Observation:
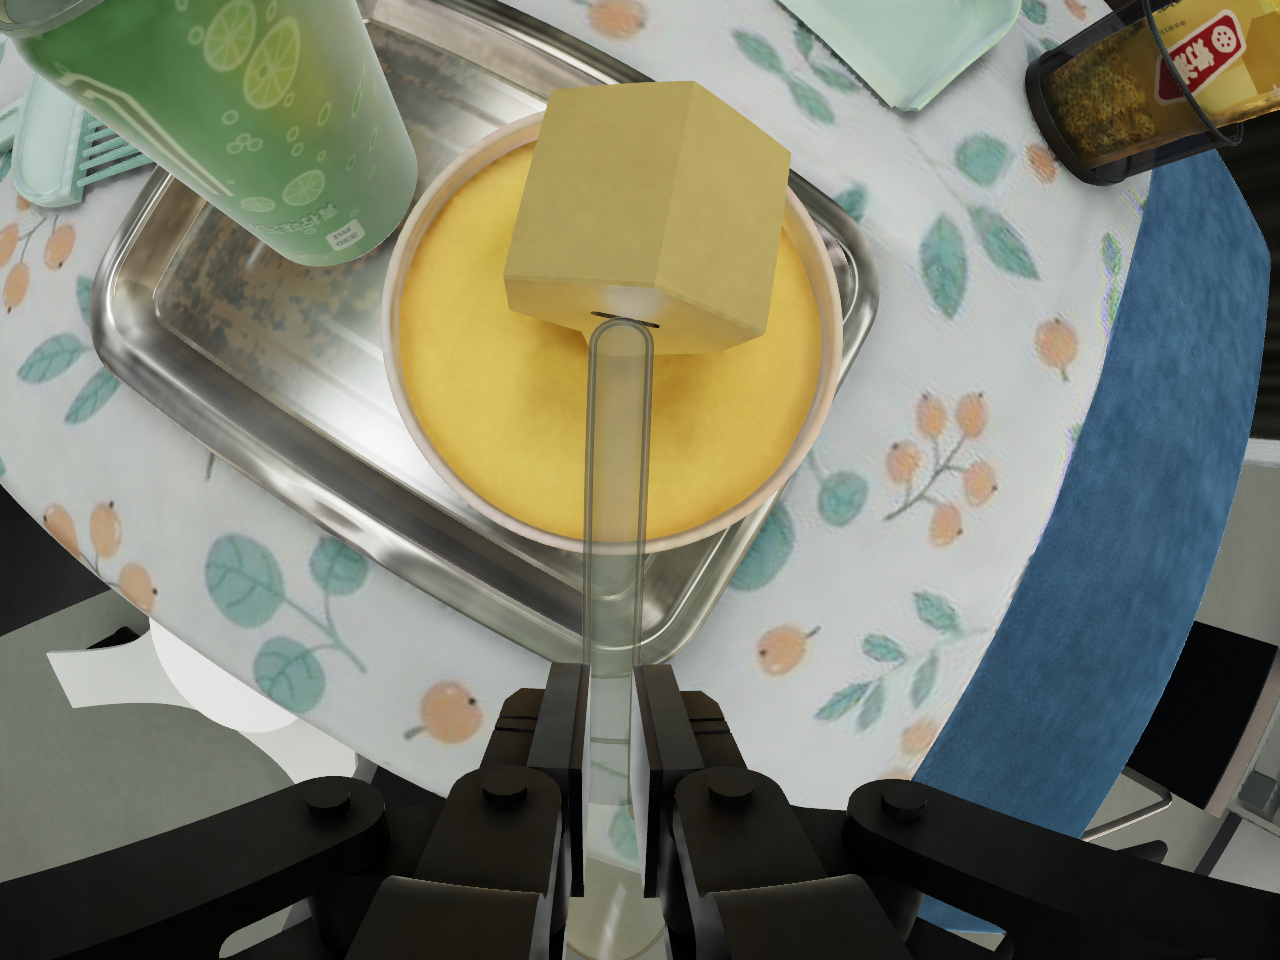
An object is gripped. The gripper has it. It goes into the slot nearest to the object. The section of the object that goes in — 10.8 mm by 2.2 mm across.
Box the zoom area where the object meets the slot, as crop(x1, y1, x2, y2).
crop(500, 210, 790, 500)
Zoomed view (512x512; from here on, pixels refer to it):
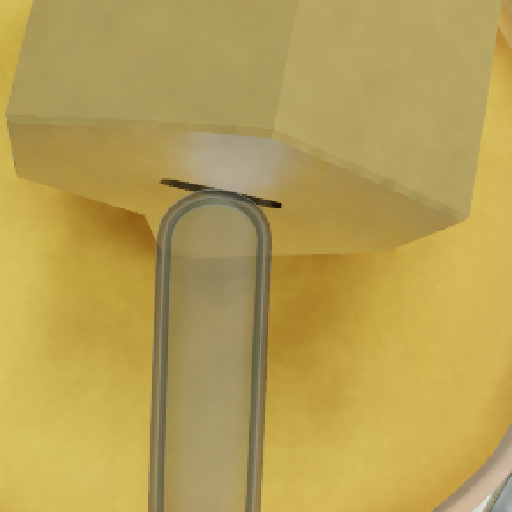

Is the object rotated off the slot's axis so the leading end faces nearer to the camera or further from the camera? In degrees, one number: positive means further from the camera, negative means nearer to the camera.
2

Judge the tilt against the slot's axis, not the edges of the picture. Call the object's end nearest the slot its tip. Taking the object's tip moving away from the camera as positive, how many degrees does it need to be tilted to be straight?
-2°

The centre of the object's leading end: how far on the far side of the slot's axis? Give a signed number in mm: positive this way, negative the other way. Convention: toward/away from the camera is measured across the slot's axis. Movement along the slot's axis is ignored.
-3

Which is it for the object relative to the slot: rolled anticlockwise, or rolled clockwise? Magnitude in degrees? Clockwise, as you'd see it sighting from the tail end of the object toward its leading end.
13° anticlockwise

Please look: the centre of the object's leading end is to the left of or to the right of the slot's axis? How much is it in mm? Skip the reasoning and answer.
1 mm left
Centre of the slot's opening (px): x=221, y=193
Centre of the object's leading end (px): x=216, y=189
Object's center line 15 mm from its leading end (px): x=210, y=347
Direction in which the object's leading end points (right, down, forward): [0.03, -1.00, -0.03]

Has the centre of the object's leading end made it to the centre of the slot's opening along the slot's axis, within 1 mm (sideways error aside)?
Yes
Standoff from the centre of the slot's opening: 0 mm
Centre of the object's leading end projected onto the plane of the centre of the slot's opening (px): x=216, y=187
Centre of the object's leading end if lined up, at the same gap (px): x=221, y=196
